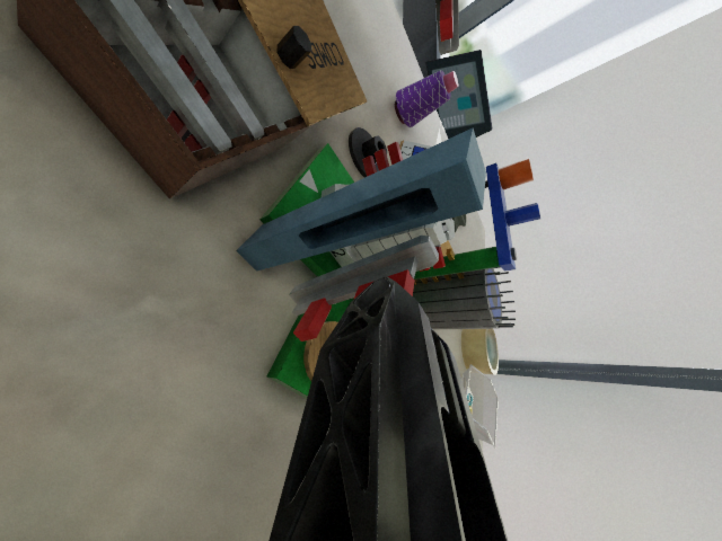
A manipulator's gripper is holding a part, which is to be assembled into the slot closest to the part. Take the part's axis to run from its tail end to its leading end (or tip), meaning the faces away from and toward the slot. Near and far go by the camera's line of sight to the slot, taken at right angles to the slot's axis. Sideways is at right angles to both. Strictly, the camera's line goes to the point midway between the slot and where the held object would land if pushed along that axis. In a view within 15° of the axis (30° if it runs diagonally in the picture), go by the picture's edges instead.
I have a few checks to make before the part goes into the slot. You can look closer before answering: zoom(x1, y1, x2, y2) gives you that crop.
zoom(220, 140, 470, 390)
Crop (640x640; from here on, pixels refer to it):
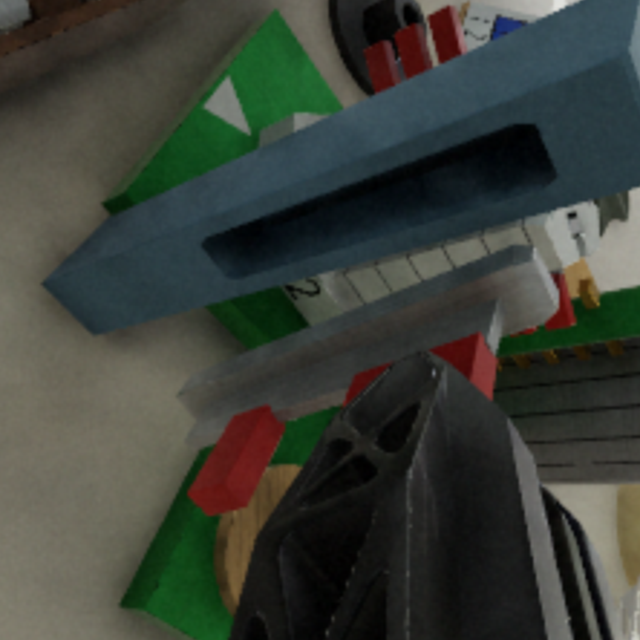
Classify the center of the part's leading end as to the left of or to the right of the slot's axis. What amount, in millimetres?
11.6 mm right
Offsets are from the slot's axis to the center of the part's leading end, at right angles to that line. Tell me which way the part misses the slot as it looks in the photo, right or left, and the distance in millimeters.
Right, 11.6 millimeters
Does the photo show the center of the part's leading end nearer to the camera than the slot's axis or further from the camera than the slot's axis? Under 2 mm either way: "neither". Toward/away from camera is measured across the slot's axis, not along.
further
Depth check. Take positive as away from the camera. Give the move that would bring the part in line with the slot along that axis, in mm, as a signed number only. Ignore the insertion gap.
-10.5
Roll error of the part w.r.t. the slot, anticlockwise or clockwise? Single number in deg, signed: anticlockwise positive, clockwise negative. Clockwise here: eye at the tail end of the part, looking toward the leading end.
3
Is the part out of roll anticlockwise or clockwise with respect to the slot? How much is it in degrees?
3 degrees anticlockwise
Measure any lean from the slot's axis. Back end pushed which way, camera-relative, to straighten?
Away from the camera.
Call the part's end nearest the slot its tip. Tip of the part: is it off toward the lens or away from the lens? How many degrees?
Away from the lens, 11°
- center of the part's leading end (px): (346, 341)
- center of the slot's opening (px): (348, 217)
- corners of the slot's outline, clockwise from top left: (196, 241), (532, 117), (561, 183), (229, 281)
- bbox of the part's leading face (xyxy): [183, 236, 563, 414]
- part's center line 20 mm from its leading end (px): (314, 411)
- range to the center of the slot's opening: 13.2 cm
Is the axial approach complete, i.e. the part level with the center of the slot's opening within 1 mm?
no
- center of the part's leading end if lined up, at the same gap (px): (309, 279)
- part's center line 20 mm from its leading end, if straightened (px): (304, 421)
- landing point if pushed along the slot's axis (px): (379, 277)
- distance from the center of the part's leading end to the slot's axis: 15.6 mm
